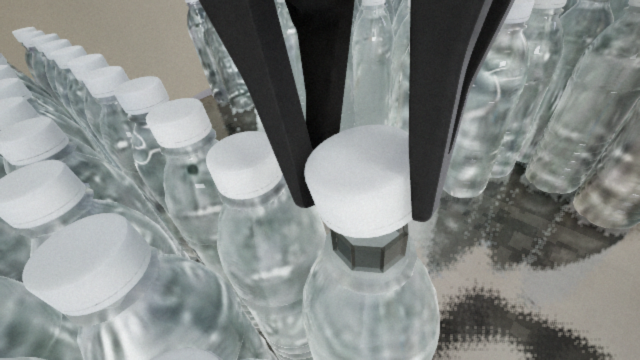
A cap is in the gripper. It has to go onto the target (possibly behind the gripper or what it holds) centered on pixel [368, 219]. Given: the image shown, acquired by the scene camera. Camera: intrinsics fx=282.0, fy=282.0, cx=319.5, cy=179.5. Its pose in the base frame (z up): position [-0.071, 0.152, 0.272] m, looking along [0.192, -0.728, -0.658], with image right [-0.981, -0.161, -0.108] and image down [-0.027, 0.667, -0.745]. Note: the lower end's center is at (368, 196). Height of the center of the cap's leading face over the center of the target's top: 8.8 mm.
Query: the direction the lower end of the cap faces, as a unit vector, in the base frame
[-0.19, -0.01, -0.98]

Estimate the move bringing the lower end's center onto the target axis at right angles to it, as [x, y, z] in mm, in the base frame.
[-0.1, 0.6, 0.0]

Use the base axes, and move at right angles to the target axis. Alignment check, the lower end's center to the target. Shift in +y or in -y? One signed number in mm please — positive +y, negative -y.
1

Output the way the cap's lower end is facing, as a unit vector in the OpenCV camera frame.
[0.29, 0.73, 0.62]

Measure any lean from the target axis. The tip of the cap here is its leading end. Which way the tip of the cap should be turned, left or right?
It should be turned to the left.

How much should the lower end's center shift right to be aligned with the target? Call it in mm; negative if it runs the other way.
0

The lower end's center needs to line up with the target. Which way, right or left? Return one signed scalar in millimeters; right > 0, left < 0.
0

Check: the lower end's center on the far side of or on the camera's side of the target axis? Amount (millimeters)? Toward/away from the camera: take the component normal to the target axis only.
Far side, 1 mm

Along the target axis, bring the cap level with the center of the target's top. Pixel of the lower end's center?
(368, 217)

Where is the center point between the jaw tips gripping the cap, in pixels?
(363, 210)
